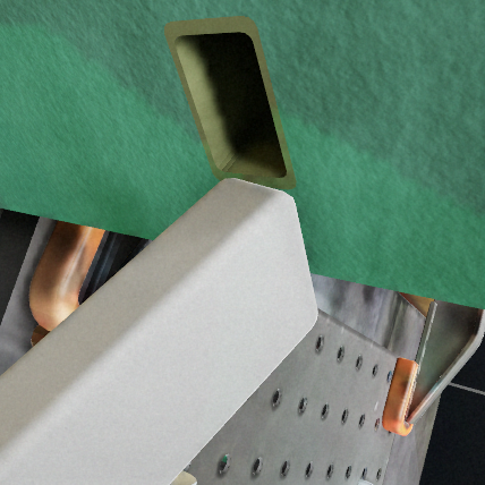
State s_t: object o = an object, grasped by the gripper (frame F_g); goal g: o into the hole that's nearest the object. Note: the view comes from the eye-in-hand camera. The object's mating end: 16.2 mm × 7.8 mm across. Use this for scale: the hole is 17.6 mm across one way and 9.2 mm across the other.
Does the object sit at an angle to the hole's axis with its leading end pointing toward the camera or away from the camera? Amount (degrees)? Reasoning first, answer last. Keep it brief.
If it were straight, the object would be seen about 53° from end-on
It's seen about 60° from end-on
Its back end leans 60 - 53 = 7° away from the camera, so its leading end points toward the camera
Answer: toward, 7 degrees

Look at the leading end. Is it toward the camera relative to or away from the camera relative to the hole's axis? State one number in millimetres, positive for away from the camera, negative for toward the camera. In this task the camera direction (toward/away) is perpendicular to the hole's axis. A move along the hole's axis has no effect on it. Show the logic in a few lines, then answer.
Leading end at (280, 240), hole at (231, 109)
Gap along the axis ≈ 9.4 mm
Pushed straight in, it lands at (319, 180)
Its miss has a component of 7.3 px away from the camera
Scale that way ≈ 6.8 px/mm
Offset = 7.3 / 6.8 = 1.1 mm
Answer: 1.1

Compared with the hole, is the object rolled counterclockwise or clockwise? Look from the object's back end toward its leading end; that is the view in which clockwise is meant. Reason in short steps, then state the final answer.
Across its leading end, its midline runs from (250, 229) to (314, 251)
Matched to the hole, that would run from (250, 228) to (314, 252)
So it's rolled about 2° counterclockwise
Answer: counterclockwise
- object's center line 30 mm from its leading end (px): (45, 470)
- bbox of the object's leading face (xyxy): [229, 168, 329, 309]
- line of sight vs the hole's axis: 46 degrees
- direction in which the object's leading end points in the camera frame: [0.72, -0.59, 0.37]
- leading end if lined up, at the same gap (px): (186, 163)
